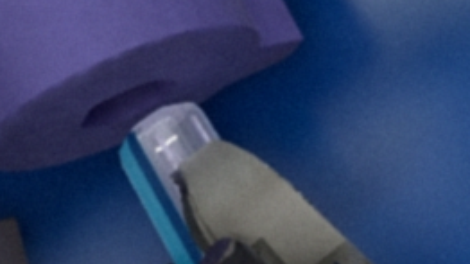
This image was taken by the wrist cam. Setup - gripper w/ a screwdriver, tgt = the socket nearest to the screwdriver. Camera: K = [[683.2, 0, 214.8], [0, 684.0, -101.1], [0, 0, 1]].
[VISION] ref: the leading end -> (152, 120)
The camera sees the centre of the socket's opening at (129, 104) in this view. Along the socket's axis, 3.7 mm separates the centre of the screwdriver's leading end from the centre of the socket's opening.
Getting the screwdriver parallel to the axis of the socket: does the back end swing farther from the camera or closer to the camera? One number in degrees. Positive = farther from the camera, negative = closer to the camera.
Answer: +3
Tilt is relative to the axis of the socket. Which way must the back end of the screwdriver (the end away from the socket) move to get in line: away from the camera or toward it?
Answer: Away from the camera
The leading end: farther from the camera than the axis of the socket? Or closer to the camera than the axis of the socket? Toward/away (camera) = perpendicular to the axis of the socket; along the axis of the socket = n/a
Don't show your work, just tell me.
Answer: farther
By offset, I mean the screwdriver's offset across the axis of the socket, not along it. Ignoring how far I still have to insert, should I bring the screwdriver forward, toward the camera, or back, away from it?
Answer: I should bring it forward.
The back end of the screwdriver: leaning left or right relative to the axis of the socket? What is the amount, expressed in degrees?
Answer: right, 8°
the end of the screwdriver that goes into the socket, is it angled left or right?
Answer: left
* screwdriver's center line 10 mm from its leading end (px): (173, 155)
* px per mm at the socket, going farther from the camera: 1.1
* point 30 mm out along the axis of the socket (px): (178, 229)
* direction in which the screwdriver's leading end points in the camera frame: [-0.54, -0.70, 0.46]
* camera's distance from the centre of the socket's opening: 17.3 cm
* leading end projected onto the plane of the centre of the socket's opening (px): (147, 107)
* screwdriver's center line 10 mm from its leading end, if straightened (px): (168, 159)
